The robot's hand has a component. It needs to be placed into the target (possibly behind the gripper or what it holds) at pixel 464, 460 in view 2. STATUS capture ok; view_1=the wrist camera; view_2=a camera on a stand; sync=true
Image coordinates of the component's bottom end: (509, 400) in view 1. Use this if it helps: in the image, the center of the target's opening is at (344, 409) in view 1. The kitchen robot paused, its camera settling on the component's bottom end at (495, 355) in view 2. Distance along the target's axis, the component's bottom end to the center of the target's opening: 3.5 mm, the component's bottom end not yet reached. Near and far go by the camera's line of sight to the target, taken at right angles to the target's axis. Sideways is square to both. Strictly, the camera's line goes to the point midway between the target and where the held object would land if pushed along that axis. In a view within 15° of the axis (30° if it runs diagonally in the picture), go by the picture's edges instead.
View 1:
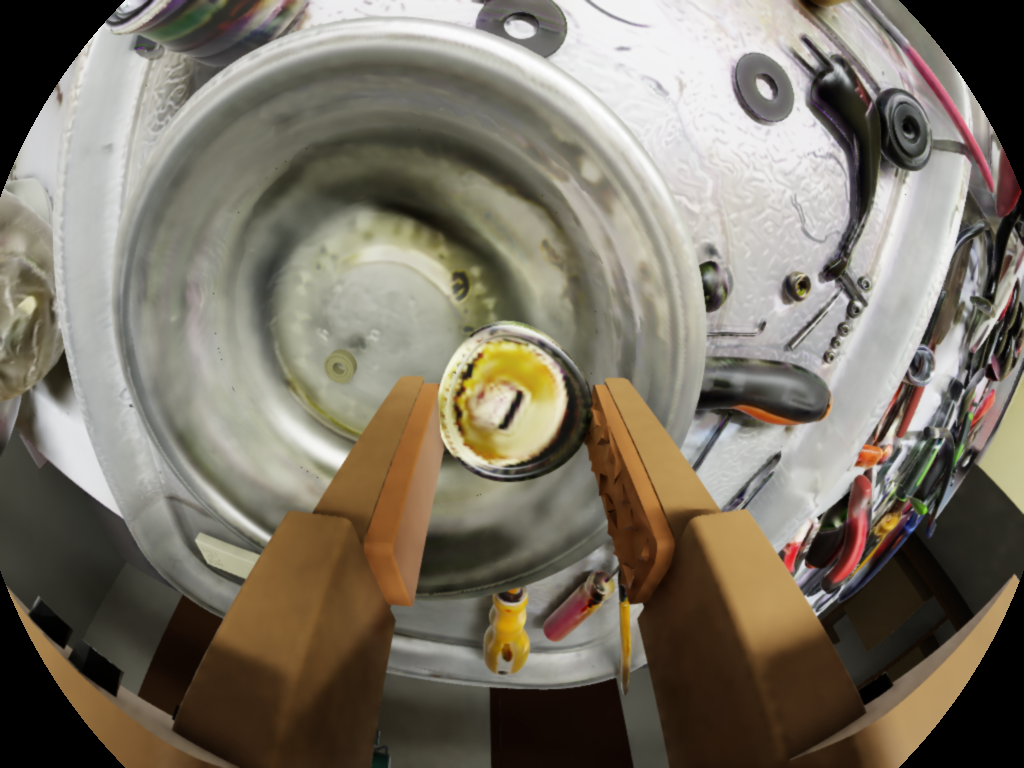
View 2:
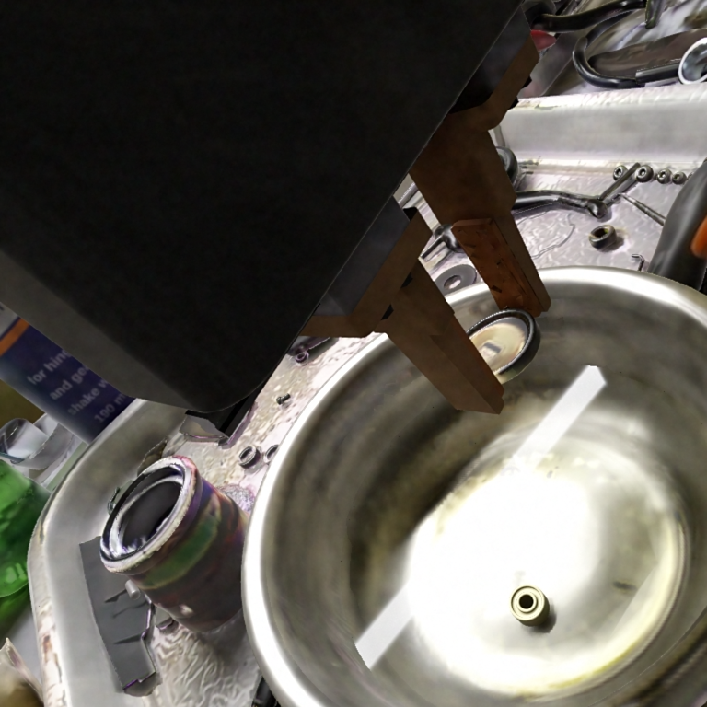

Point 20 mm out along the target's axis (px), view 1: (304, 477)
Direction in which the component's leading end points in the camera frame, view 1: [-0.02, -0.34, 0.94]
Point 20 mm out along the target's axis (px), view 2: (428, 413)
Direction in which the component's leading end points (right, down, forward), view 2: [0.63, 0.63, 0.45]
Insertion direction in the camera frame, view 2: [0.53, 0.65, 0.54]
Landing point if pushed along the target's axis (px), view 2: (500, 363)
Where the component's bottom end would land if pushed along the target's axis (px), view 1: (509, 390)
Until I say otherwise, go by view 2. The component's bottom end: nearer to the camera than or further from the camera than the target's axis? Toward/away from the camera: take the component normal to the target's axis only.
Further
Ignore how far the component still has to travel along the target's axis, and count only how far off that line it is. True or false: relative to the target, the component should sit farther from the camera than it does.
False
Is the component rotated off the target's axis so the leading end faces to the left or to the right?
Right
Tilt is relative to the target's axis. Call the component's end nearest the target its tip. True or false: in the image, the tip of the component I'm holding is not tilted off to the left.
True
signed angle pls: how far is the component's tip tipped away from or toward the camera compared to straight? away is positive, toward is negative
-6°
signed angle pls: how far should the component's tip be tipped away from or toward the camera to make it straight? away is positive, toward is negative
+6°
